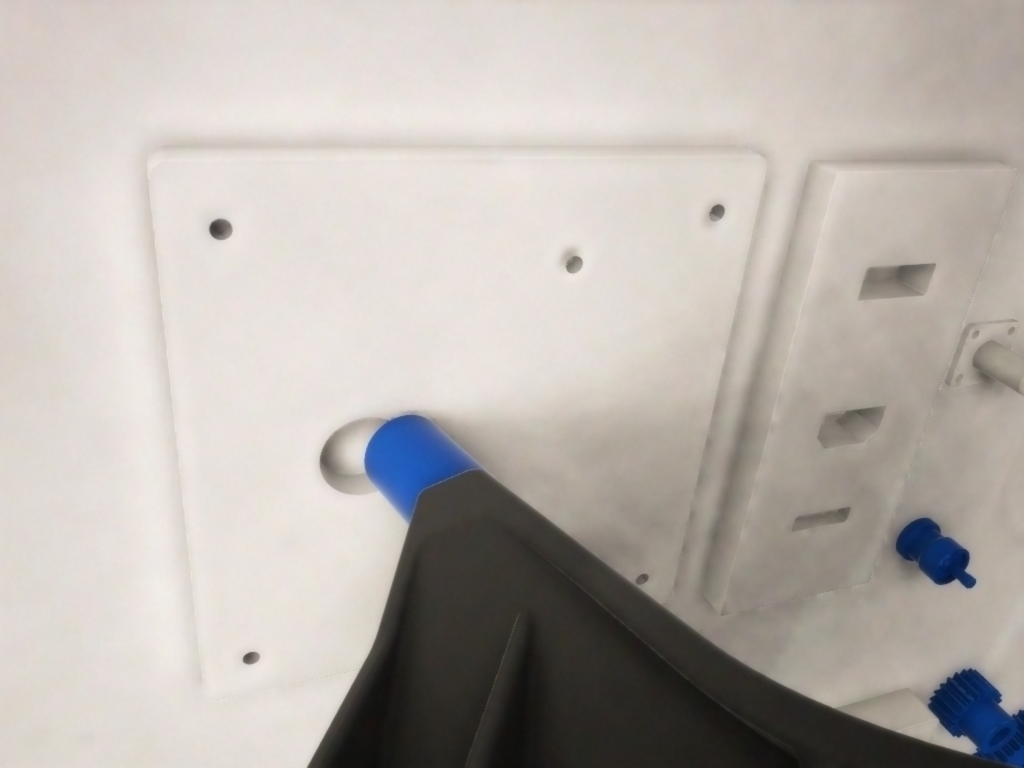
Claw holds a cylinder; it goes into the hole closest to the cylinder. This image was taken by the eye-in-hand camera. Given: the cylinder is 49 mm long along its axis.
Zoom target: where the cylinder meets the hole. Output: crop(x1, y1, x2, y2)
crop(300, 300, 550, 550)
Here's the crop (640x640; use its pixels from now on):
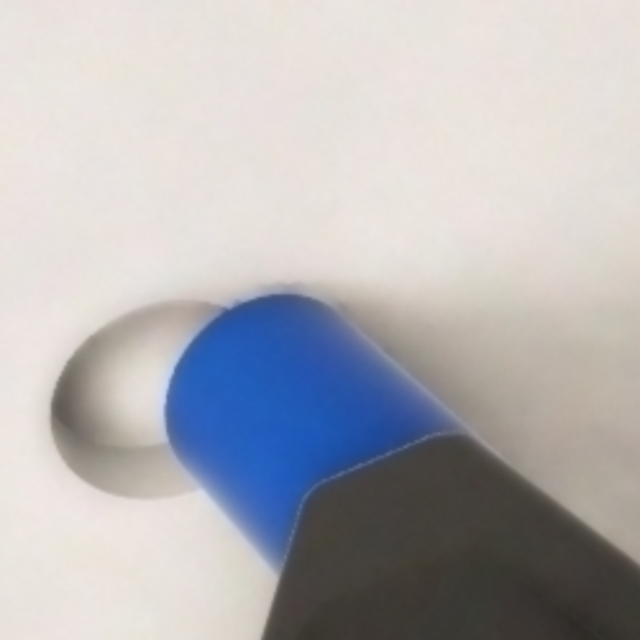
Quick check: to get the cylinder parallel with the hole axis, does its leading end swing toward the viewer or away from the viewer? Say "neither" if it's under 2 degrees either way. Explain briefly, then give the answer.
Leading end at (265, 392)
10 mm back along its center line: (321, 449)
If it were straight, that would be at (302, 469)
The difference has a component of 8.5 px toward the viewer
At about 11.35 px/mm, that's 8.5 / 11.35 = 0.7 mm
Its back end leans asin(0.7 / 10) = 4° that way, so its leading end points away from the viewer
Answer: toward
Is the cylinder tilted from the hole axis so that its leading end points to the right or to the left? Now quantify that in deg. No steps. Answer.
left, 10 degrees
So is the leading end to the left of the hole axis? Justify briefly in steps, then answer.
Leading end at (265, 392), hole at (169, 403)
Gap along the axis ≈ 2.4 mm
Pushed straight in, it lands at (256, 375)
Its miss has a component of 91.6 px to the right
Scale that way ≈ 13.81 px/mm
Offset = 91.6 / 13.81 = 6.6 mm
Answer: no
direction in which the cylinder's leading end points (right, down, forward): [-0.49, -0.33, 0.81]
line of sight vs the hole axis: 36 degrees
